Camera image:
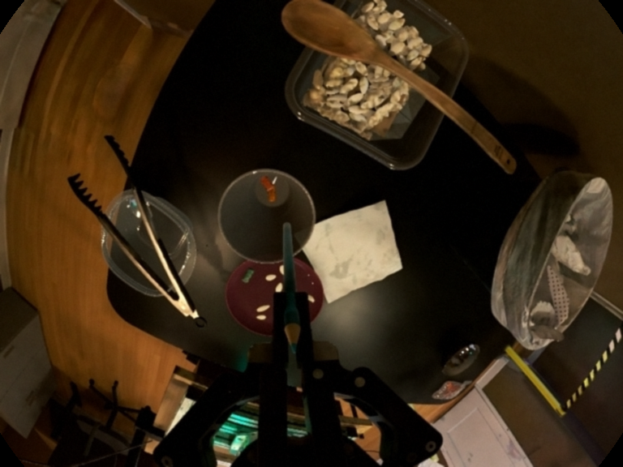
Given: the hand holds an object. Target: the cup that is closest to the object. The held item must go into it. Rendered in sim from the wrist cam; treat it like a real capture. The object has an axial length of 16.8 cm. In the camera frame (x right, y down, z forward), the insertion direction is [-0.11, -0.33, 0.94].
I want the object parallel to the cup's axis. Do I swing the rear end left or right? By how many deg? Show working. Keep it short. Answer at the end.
Leading end at [286, 225]
50 mm back along its center line: [287, 244]
If it were straight, that would be at [288, 244]
The difference has a component of 0.6 px left
At about 1.23 px/mm, that's 0.6 / 1.23 = 0.5 mm
Its rear end leans asin(0.5 / 50) = 1° that way, so its leading end points right
So: right, 1 degree

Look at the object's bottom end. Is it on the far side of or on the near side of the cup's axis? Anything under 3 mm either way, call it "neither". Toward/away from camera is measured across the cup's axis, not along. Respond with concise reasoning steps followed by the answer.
Leading end at [286, 225], cup at [266, 218]
Gap along the axis ≈ 0.4 mm
Pushed straight in, it lands at [286, 225]
Its miss has a component of 5.4 px to the far side
Scale that way ≈ 0.96 px/mm
Offset = 5.4 / 0.96 = 5.6 mm
So: far side

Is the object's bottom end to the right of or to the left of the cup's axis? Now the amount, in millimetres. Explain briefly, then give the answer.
Leading end at [286, 225], cup at [266, 218]
Gap along the axis ≈ 0.4 mm
Pushed straight in, it lands at [286, 225]
Its miss has a component of 21.2 px right
Scale that way ≈ 1.0 px/mm
Offset = 21.2 / 1.0 = 21.2 mm
So: right, 21.2 mm
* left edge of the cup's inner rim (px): [219, 216]
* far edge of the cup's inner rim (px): [264, 261]
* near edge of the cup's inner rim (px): [268, 171]
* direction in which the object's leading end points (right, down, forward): [-0.10, -0.34, 0.94]
